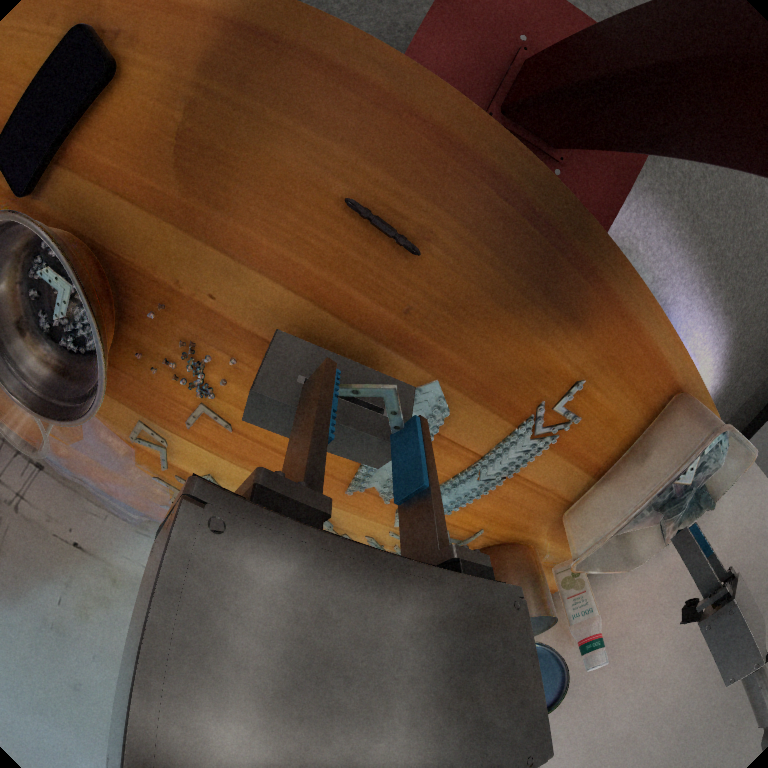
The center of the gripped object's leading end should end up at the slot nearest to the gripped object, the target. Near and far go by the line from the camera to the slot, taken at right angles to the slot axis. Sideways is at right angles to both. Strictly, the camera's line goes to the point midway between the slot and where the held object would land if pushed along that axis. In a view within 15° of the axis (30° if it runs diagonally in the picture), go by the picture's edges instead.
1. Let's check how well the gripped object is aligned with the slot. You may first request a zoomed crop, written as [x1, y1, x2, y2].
[250, 360, 410, 520]
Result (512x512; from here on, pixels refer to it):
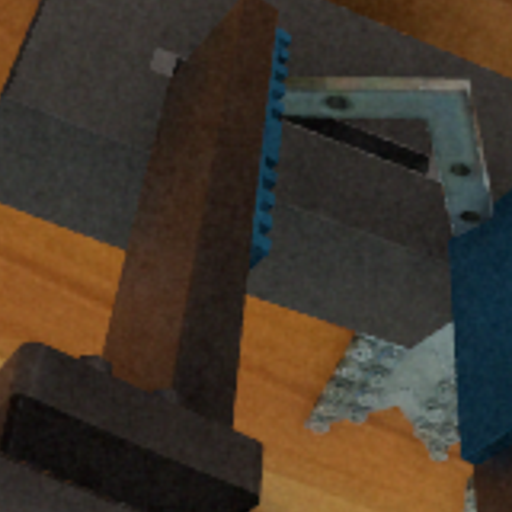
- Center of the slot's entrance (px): [304, 117]
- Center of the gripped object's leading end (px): [341, 175]
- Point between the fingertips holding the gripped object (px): [376, 142]
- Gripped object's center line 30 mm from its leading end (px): [448, 99]
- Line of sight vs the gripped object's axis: 41°
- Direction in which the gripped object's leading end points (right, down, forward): [-0.59, 0.44, 0.68]
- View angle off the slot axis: 35°
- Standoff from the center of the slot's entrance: 19.9 mm
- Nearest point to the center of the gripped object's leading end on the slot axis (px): [344, 67]
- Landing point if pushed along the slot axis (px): [300, 219]

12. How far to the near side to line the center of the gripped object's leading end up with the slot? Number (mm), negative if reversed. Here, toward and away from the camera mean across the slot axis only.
-17.8

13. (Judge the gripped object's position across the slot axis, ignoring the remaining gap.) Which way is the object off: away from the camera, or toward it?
toward

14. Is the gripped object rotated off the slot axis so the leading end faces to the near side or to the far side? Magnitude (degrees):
Near side, 6°

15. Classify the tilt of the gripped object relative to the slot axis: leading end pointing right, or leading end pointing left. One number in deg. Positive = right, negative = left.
-8

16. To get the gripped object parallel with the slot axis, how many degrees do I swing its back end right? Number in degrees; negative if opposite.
-8
